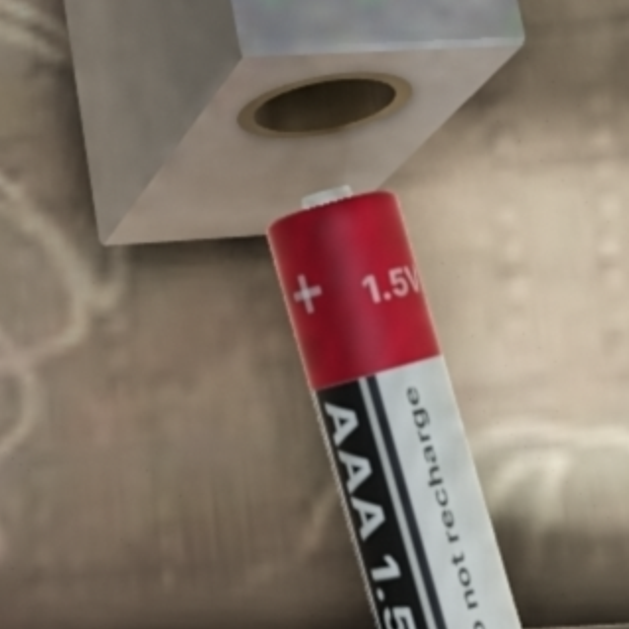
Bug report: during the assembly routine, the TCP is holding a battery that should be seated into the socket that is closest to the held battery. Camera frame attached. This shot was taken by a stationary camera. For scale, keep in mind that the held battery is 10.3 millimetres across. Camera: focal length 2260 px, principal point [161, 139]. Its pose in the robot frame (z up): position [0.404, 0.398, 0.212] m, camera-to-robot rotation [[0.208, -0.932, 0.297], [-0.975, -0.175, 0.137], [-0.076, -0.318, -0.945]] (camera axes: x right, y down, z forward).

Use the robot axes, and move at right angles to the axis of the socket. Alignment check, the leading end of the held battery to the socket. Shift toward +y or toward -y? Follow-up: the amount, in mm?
-y, 1.3 mm
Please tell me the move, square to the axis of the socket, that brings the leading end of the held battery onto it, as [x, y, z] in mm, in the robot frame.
[0.5, -1.3, -3.6]
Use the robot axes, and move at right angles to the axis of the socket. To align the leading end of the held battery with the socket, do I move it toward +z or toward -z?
-z
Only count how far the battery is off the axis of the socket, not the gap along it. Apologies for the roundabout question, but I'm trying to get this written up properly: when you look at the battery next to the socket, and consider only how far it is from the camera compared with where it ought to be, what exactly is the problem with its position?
It's too close to the camera
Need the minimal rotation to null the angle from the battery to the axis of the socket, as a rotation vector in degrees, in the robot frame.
[-4, 12, -6]
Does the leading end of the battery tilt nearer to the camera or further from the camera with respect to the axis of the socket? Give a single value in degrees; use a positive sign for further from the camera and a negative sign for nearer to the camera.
-13
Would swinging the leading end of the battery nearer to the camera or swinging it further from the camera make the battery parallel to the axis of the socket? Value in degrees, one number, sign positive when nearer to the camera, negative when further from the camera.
-13
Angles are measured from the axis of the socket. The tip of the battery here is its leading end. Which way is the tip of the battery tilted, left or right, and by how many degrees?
Left, 5 degrees
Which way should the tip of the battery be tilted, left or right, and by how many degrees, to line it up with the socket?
Right, 5 degrees
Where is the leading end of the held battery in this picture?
[325, 192]
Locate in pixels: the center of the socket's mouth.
[324, 106]
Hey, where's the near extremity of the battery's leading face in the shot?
[325, 187]
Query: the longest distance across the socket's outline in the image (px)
144 px
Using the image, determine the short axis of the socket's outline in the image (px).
47 px
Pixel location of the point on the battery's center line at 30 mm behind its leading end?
[434, 579]
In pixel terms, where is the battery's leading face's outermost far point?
[325, 197]
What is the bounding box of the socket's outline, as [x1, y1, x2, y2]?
[253, 78, 395, 132]
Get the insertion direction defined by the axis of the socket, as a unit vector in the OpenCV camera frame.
[-0.15, -0.93, 0.33]
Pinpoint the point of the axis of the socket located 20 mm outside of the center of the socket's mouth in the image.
[370, 351]
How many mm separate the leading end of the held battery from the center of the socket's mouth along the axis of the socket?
8.1 mm
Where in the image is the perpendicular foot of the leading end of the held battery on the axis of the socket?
[342, 203]
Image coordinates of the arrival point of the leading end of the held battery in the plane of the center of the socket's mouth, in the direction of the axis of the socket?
[307, 93]
